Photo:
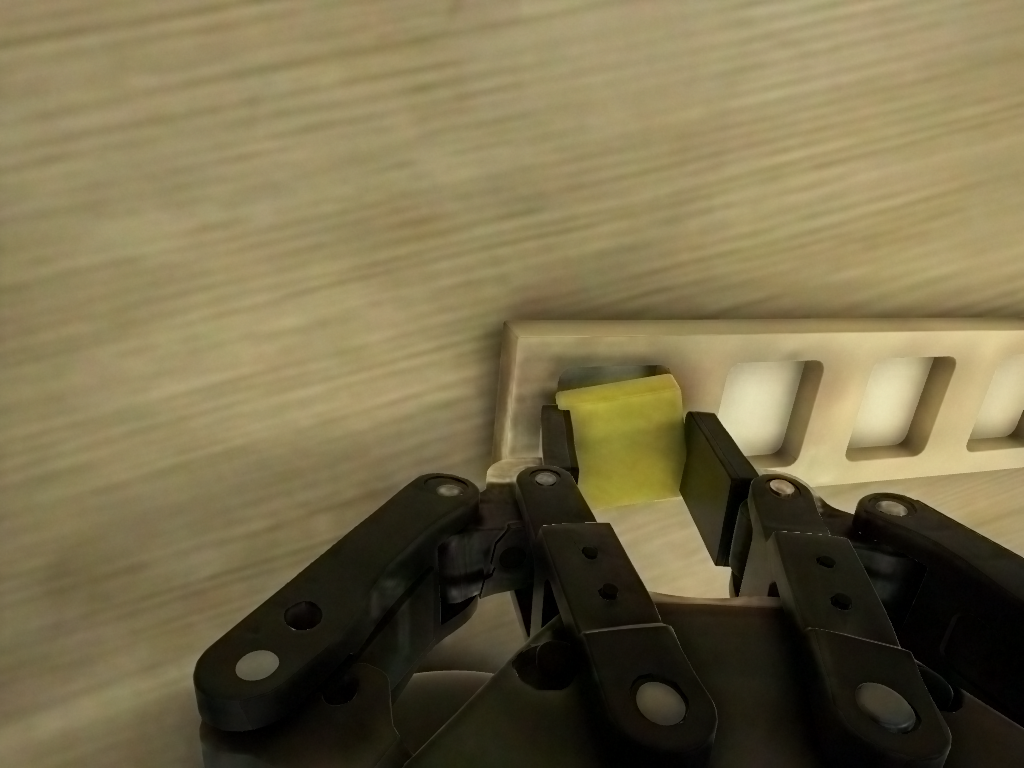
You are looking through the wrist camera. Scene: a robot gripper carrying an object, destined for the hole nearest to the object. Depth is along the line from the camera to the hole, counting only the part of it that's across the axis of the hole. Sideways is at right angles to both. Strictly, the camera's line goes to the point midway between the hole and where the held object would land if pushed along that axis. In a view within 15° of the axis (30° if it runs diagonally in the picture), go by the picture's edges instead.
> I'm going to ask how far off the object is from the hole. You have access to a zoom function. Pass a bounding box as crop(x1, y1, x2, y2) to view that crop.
crop(490, 260, 760, 530)
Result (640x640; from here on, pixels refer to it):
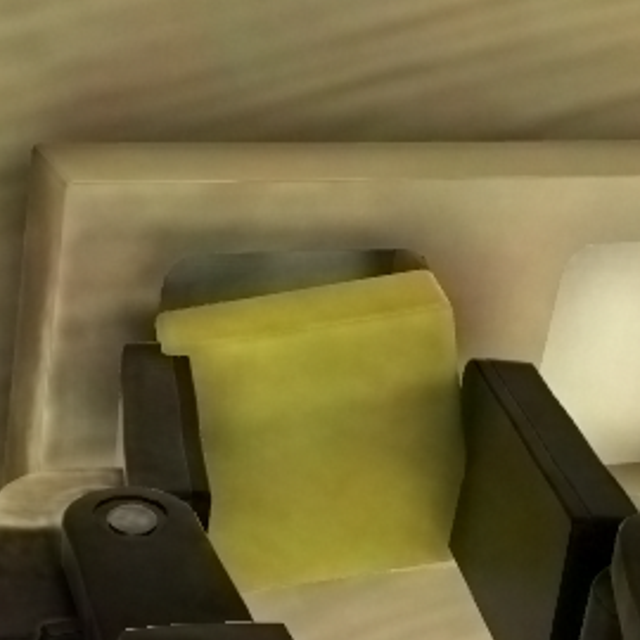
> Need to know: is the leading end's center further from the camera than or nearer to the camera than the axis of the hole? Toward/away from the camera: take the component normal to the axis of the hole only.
nearer
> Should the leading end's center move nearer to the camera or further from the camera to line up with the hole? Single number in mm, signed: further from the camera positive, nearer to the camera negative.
1
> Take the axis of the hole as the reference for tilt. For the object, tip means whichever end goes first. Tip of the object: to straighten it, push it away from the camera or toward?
Toward
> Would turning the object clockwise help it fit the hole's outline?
Yes.
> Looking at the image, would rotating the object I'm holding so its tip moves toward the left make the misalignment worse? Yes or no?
No
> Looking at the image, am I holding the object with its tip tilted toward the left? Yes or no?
No
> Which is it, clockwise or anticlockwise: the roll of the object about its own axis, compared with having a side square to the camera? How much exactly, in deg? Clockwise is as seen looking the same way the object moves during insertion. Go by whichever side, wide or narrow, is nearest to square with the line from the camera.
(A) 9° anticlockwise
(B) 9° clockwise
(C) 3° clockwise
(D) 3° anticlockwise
B
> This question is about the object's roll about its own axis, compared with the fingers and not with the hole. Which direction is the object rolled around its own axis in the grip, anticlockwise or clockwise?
anticlockwise
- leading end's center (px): [307, 413]
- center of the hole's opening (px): [281, 394]
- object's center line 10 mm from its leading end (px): [321, 455]
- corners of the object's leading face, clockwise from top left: [152, 310], [430, 264], [454, 510], [194, 551]
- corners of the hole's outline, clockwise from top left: [165, 254], [436, 248], [382, 518], [129, 537]
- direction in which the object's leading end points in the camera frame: [0.00, -0.38, 0.92]
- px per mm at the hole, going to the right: 8.5
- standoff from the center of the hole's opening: 8 mm
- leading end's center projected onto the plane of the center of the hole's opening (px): [280, 382]
